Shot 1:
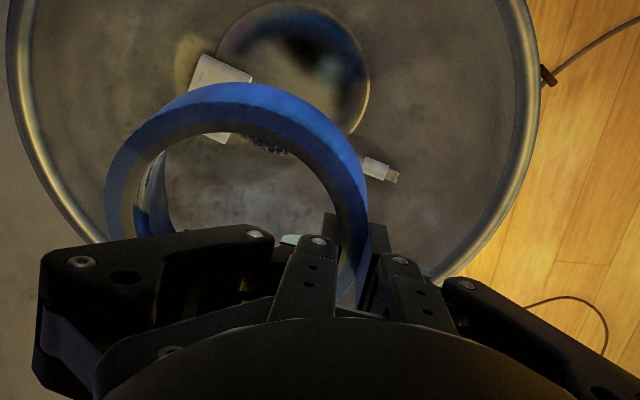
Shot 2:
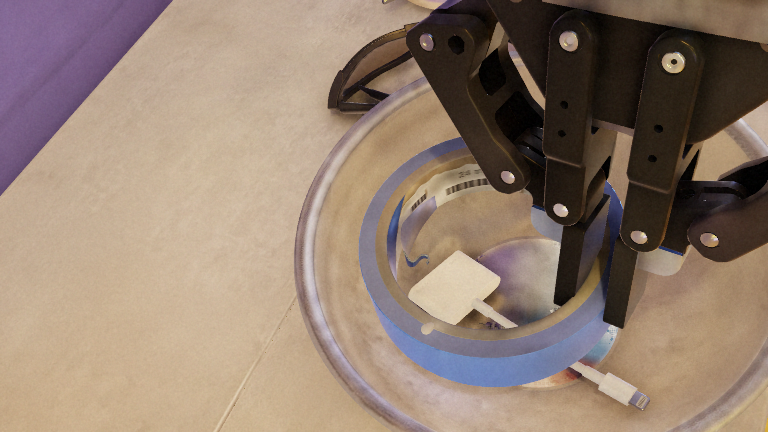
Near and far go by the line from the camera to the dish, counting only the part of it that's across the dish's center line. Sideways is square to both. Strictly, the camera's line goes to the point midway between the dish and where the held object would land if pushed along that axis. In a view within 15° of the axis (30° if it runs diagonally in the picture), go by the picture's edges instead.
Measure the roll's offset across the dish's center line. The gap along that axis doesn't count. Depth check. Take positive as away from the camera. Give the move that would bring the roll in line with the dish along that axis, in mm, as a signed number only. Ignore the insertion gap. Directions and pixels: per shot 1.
-27
